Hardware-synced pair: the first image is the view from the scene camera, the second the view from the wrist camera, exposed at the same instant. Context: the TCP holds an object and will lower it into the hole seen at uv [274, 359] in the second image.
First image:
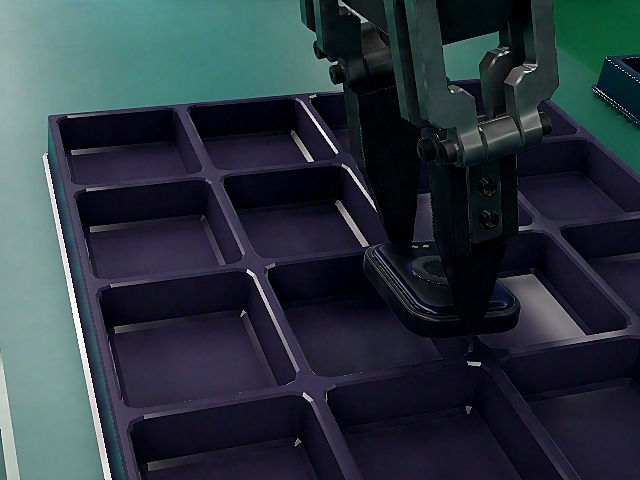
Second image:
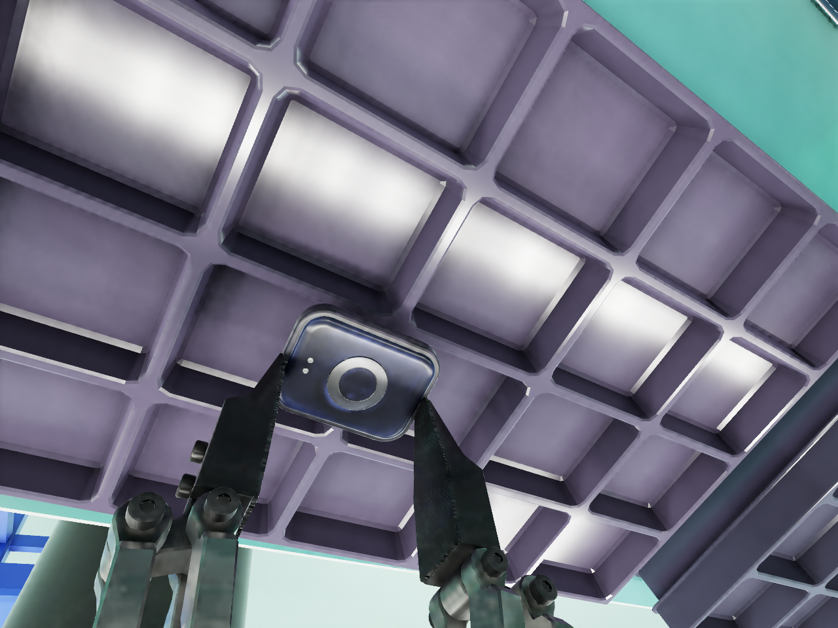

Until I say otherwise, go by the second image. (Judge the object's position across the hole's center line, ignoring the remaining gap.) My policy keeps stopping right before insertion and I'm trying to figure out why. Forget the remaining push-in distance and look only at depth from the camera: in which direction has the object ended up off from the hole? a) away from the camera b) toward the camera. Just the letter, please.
b
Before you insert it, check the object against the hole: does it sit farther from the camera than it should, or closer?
Closer
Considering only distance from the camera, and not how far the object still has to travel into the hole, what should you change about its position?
Move it farther from the camera
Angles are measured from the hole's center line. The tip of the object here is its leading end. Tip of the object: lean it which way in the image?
Left
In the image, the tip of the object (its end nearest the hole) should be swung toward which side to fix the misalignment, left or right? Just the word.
left
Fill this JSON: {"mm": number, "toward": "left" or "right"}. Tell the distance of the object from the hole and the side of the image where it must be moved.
{"mm": 28.2, "toward": "left"}
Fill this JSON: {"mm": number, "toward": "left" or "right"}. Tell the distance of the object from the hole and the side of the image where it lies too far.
{"mm": 28.2, "toward": "right"}
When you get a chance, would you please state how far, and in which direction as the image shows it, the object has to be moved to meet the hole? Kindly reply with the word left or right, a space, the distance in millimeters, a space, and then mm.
left 28.2 mm
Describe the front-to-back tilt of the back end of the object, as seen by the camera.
Leaning toward the camera
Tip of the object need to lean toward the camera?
Yes
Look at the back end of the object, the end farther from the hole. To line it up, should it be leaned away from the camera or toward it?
Away
